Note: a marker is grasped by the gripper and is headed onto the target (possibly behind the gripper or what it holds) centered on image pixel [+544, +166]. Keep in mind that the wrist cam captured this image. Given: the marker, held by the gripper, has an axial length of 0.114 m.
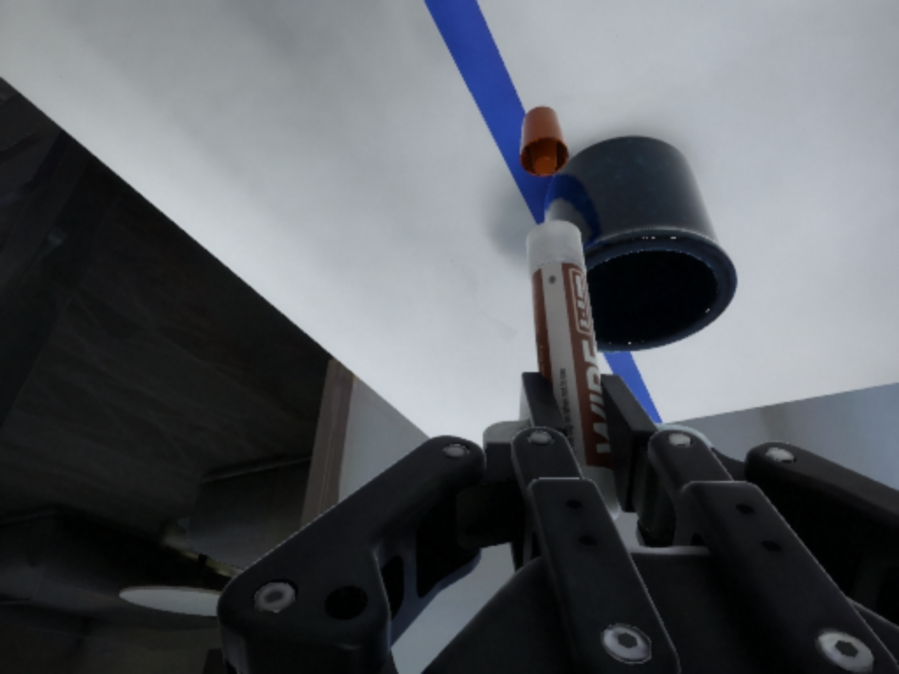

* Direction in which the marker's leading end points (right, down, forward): [0.00, -0.86, 0.51]
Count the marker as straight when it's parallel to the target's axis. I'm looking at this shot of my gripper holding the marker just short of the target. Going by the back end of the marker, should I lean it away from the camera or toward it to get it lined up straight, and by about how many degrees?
Toward the camera, 5°
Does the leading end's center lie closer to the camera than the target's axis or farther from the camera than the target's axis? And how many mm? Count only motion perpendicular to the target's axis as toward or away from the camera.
4.8 mm closer
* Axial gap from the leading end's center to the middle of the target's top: 43.0 mm
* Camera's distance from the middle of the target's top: 23.3 cm
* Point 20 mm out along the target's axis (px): (548, 202)
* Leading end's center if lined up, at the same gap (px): (553, 248)
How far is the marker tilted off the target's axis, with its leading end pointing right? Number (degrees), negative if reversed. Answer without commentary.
-1
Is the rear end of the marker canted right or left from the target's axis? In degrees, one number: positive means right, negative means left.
1
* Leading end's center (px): (553, 238)
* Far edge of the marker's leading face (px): (554, 254)
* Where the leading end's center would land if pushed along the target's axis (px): (544, 156)
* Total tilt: 5°
